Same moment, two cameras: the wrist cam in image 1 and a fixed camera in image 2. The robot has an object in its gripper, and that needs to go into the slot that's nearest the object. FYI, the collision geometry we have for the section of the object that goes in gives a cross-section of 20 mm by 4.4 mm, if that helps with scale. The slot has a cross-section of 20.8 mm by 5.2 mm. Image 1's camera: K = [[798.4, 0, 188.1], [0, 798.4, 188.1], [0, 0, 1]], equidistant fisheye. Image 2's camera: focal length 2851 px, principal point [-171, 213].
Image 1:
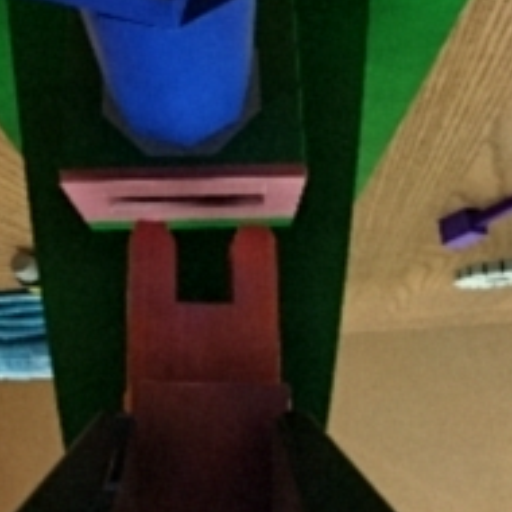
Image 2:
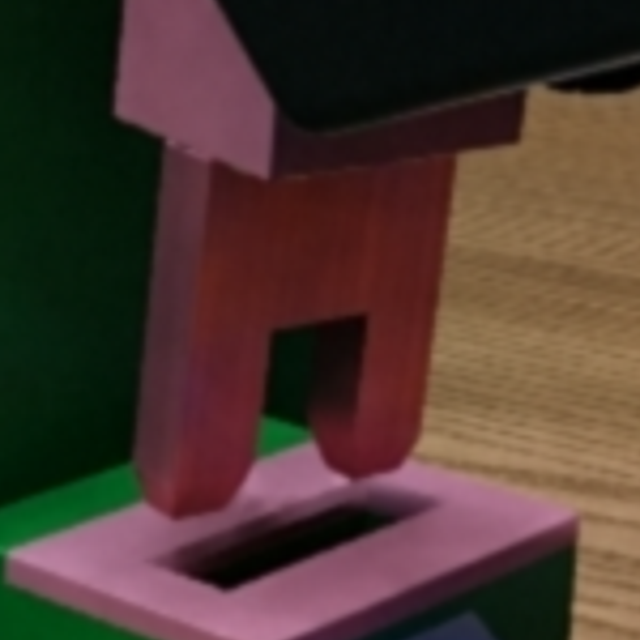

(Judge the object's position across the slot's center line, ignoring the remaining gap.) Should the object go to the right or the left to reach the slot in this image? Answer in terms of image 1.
The left
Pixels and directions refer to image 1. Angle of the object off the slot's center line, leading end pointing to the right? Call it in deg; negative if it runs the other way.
0
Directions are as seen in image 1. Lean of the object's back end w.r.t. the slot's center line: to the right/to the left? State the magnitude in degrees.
0°
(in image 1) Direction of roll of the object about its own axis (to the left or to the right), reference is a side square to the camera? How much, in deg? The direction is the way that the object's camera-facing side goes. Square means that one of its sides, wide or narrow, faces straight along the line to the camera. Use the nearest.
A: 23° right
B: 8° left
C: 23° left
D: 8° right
D
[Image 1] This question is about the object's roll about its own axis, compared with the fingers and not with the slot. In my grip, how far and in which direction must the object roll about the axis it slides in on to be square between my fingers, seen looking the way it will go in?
8° counterclockwise
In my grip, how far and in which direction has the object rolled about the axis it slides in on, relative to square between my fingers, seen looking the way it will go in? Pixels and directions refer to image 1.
8° clockwise
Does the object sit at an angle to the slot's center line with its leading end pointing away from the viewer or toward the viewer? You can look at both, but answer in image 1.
Away
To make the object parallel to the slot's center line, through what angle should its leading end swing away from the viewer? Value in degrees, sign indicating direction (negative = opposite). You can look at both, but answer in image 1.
-5
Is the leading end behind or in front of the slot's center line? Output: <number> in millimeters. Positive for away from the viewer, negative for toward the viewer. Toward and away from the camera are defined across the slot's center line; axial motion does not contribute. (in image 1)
0
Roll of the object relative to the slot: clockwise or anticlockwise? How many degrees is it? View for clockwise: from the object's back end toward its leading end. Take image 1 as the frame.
Clockwise, 10°
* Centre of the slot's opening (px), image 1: [185, 201]
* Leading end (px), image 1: [201, 224]
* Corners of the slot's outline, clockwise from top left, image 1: [109, 198], [261, 194], [259, 205], [114, 208]
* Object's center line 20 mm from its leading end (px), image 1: [202, 366]
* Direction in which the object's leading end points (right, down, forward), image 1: [0.00, -0.93, 0.36]
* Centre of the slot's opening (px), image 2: [300, 531]
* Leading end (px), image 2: [275, 489]
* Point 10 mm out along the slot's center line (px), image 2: [307, 378]
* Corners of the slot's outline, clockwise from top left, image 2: [155, 561], [365, 480], [436, 502], [227, 586]
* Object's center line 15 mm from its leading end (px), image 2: [302, 259]
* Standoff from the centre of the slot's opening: 3 mm
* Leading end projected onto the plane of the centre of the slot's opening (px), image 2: [273, 537]
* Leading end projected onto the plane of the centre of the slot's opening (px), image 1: [201, 202]
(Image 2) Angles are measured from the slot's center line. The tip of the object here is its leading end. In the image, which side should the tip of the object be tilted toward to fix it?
Right
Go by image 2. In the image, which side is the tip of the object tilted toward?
Left
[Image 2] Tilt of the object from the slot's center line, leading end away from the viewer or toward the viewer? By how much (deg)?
Away, 3°
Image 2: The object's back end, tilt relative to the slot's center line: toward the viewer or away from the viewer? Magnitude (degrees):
Toward, 3°
